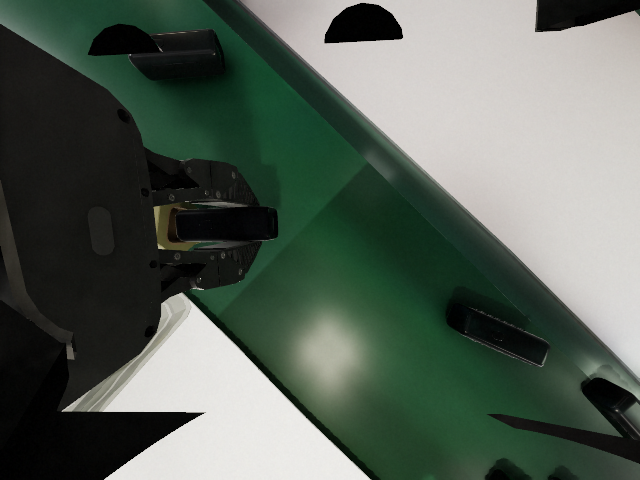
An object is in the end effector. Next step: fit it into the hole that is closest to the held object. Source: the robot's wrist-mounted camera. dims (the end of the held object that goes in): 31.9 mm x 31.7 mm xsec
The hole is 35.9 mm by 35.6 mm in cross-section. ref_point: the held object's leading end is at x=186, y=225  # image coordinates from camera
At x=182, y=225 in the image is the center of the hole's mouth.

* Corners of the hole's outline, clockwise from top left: x=170, y=205, x=195, y=211, x=191, y=242, x=166, y=242
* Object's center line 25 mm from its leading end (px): x=208, y=225
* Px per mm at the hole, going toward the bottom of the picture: 1.0
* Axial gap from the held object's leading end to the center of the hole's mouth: 5.0 mm
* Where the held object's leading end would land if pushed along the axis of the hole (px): x=182, y=225
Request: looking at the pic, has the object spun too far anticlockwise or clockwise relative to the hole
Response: anticlockwise
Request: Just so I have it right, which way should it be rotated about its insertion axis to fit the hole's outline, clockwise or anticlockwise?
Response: Clockwise
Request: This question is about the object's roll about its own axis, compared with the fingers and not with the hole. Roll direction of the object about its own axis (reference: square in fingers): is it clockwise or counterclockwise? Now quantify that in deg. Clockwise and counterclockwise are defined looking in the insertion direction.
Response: 1° clockwise
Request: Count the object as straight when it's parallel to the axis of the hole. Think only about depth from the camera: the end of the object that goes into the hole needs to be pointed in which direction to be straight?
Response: Toward the camera
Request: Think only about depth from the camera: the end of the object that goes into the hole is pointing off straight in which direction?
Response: Away from the camera
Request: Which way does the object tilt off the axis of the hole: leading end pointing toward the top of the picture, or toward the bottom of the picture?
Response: Down
